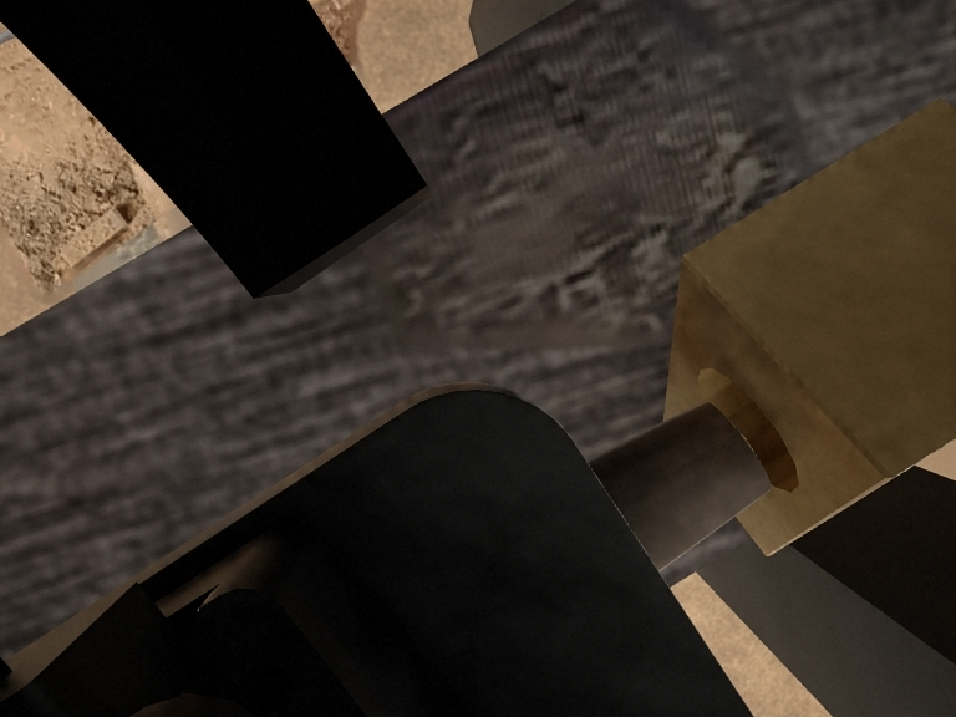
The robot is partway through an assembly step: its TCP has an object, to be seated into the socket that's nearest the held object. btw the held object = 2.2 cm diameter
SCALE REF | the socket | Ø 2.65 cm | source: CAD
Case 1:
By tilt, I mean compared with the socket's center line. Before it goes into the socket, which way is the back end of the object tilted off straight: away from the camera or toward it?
The back end is tilted 6.2° away from the camera.
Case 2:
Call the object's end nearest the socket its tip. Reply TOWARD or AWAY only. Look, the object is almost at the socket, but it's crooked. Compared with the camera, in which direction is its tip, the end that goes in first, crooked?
TOWARD
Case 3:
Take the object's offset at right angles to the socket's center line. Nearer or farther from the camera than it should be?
nearer
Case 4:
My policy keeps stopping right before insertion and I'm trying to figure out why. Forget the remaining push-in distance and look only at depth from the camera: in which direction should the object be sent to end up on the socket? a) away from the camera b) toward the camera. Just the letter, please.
a
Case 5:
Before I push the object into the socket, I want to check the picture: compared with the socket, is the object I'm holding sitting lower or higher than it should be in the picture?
lower
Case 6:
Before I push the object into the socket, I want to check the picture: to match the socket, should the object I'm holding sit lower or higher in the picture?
higher
